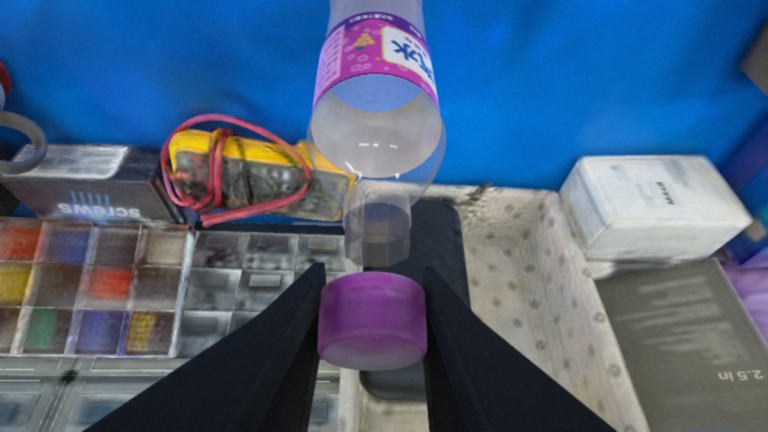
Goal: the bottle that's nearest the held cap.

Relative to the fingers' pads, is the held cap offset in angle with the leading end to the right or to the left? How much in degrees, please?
left, 2°

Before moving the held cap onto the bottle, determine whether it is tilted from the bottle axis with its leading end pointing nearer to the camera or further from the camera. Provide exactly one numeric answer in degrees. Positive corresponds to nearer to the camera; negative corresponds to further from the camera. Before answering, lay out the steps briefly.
If it were straight, the held cap would be seen about 65° from end-on
It's seen about 64° from end-on
Its back end leans 65 - 64 = 1° nearer to the camera, so its leading end points further from the camera
Final answer: -1

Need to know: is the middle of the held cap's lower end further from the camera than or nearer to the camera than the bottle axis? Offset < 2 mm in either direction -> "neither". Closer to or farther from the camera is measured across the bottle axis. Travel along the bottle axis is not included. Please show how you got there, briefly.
Leading end at [372, 296], bottle at [377, 251]
Gap along the axis ≈ 24.5 mm
Pushed straight on, it lands at [372, 228]
Its miss has a component of 23.1 px nearer to the camera
Scale that way ≈ 1.6 px/mm
Offset = 23.1 / 1.6 = 14.4 mm
Final answer: nearer

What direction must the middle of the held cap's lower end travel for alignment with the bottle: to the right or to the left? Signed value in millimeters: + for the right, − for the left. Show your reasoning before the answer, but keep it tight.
Leading end at [372, 296], bottle at [377, 251]
Gap along the axis ≈ 24.5 mm
Pushed straight on, it lands at [372, 228]
Its miss has a component of 4.3 px to the left
Scale that way ≈ 2.91 px/mm
Offset = 4.3 / 2.91 = 1.5 mm
Final answer: 1.5

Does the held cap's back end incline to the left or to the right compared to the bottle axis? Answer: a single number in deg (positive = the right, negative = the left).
0

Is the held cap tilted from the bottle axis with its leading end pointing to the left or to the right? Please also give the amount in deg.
0°

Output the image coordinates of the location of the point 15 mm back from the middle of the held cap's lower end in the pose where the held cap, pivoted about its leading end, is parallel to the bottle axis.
[372, 348]
